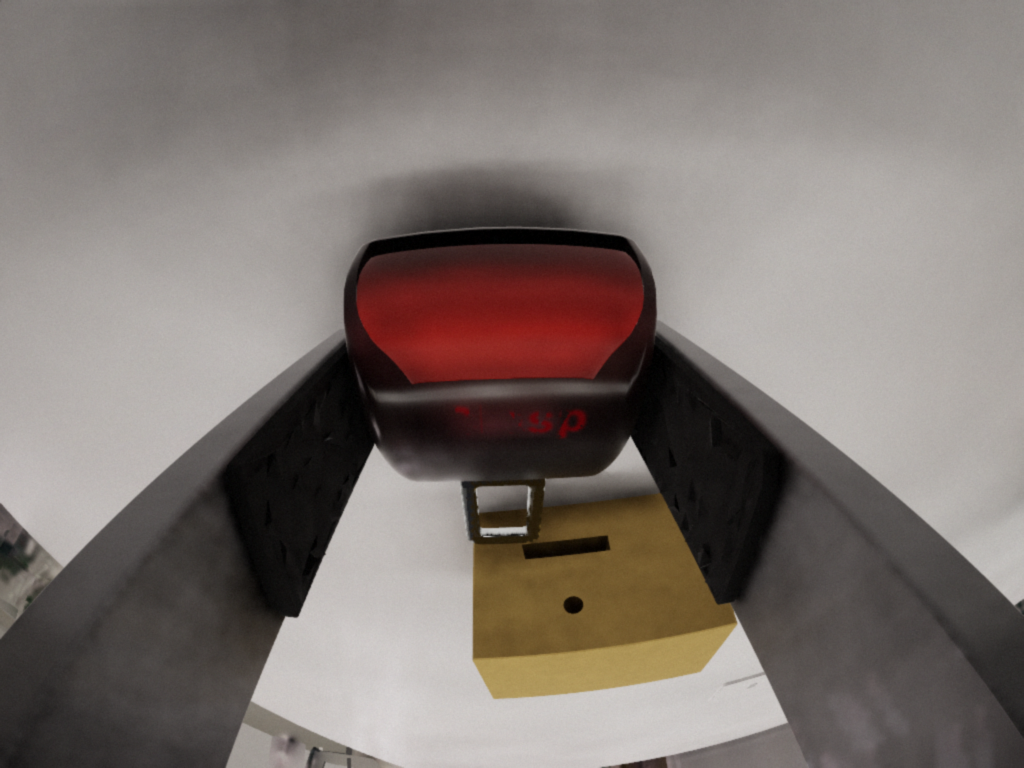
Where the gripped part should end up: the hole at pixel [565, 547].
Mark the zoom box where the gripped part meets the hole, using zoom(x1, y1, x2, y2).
zoom(330, 260, 750, 680)
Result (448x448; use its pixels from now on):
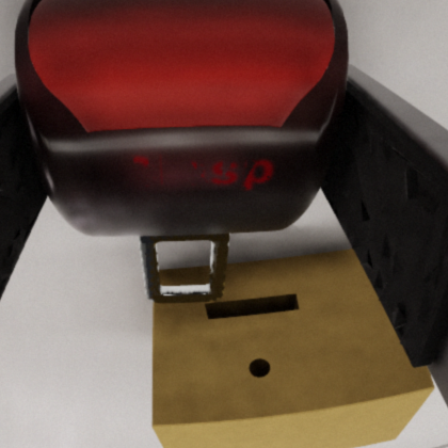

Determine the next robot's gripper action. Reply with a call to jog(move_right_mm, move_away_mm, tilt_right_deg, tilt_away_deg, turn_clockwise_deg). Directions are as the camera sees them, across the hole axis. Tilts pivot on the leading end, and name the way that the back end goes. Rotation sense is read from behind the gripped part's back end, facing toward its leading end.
jog(18.1, 2.0, -5, 4, 0)

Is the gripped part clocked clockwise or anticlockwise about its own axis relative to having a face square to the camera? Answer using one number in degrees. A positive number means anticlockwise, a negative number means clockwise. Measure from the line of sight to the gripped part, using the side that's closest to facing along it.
+1

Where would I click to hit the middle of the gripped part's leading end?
[185, 299]

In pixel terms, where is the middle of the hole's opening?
[251, 306]

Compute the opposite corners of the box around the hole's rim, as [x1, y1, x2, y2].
[204, 293, 298, 318]

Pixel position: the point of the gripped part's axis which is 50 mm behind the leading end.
[182, 168]

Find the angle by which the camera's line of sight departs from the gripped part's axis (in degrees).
30°

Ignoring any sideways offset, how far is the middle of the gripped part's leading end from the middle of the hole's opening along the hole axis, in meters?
0.0107 m

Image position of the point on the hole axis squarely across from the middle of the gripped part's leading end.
[251, 286]

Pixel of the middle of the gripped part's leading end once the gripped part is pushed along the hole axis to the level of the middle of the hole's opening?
[189, 319]
